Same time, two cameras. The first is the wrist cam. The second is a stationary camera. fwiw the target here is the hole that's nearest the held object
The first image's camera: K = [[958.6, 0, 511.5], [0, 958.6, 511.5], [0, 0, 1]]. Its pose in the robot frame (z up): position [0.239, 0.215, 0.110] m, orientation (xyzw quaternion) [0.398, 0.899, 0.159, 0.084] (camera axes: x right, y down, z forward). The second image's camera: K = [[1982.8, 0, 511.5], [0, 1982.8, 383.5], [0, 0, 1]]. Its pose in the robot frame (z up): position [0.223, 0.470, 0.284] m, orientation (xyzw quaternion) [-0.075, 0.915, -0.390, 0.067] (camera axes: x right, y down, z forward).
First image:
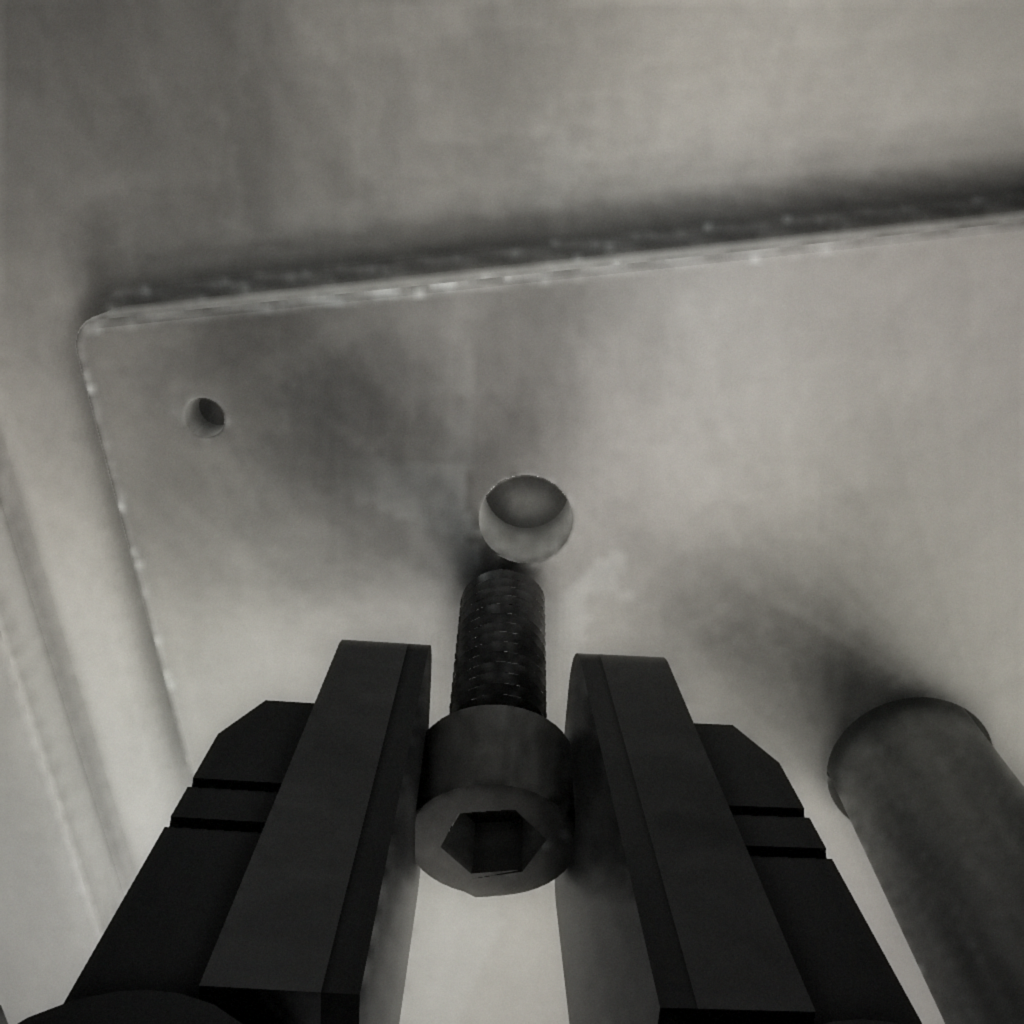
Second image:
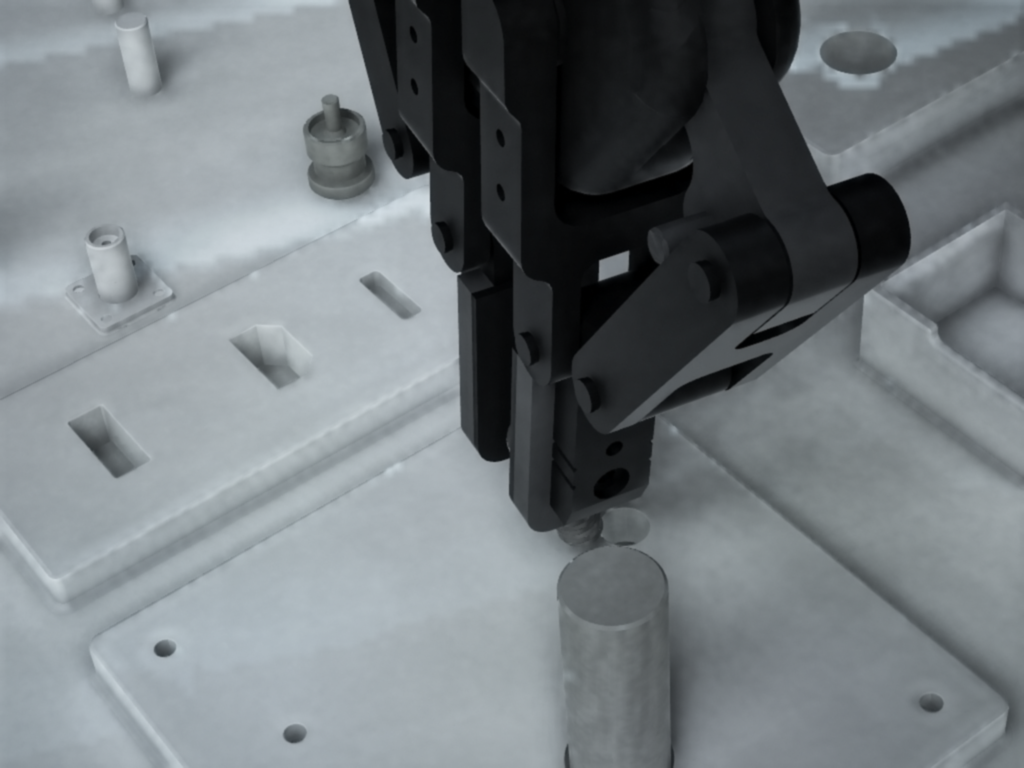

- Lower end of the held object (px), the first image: (502, 601)
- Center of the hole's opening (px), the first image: (525, 520)
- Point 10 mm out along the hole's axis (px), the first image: (524, 561)
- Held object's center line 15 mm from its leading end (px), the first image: (497, 712)
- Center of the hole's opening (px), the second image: (624, 526)
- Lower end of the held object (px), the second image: (580, 528)
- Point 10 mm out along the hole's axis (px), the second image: (622, 487)
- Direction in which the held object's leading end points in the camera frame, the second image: [0.24, 0.62, 0.75]
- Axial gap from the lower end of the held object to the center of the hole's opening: 2.2 mm
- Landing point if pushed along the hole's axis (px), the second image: (581, 536)
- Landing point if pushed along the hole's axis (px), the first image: (503, 591)
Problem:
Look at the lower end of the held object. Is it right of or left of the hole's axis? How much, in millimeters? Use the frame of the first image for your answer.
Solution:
1.8 mm left
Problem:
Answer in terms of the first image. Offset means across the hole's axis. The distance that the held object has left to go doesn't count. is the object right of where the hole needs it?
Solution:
no
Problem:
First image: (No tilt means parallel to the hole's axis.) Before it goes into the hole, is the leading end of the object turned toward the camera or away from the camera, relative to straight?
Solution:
toward
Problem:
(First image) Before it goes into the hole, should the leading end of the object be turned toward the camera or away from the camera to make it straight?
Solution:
away
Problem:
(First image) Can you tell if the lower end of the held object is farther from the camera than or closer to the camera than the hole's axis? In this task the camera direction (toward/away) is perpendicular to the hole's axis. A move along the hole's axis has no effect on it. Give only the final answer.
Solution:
Farther
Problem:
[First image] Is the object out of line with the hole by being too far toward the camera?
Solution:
No
